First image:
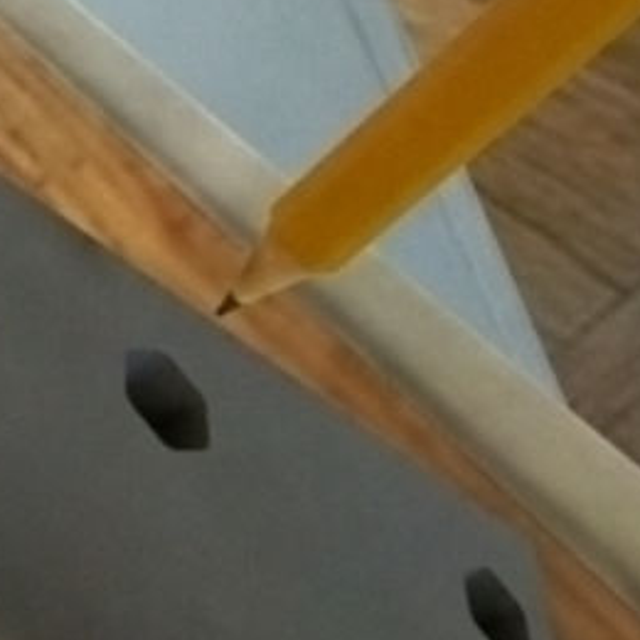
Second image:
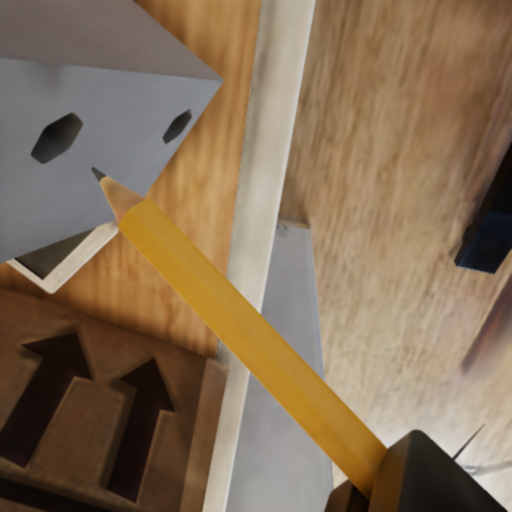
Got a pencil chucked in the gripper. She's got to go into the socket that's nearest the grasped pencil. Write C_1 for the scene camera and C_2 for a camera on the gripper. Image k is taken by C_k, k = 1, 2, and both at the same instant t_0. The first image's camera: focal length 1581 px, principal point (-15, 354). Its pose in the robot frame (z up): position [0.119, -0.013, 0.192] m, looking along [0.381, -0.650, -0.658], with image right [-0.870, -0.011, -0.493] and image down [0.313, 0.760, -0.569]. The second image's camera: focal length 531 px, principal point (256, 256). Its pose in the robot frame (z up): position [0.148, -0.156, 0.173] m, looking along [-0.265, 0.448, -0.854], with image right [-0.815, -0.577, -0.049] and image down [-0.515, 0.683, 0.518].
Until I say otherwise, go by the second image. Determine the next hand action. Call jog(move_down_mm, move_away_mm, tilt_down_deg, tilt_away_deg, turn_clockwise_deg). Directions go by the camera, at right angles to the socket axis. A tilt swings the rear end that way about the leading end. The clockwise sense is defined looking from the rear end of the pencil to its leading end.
jog(0.2, 3.9, -5, 7, 0)
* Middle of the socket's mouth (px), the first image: (167, 399)
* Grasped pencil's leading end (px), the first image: (217, 314)
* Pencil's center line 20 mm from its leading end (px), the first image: (369, 180)
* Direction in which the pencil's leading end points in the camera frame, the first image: [-0.53, 0.54, 0.66]
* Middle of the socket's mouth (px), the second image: (57, 138)
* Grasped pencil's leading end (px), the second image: (92, 167)
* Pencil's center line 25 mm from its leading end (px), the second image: (188, 271)
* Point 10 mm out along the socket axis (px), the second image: (98, 174)
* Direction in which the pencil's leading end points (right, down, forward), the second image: [-0.68, -0.71, 0.17]
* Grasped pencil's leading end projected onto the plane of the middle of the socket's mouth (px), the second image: (50, 130)
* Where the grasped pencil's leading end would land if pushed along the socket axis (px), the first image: (141, 366)
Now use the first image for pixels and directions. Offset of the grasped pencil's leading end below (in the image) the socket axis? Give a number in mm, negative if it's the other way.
-4
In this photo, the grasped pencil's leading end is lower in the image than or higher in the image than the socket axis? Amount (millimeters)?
4 mm higher
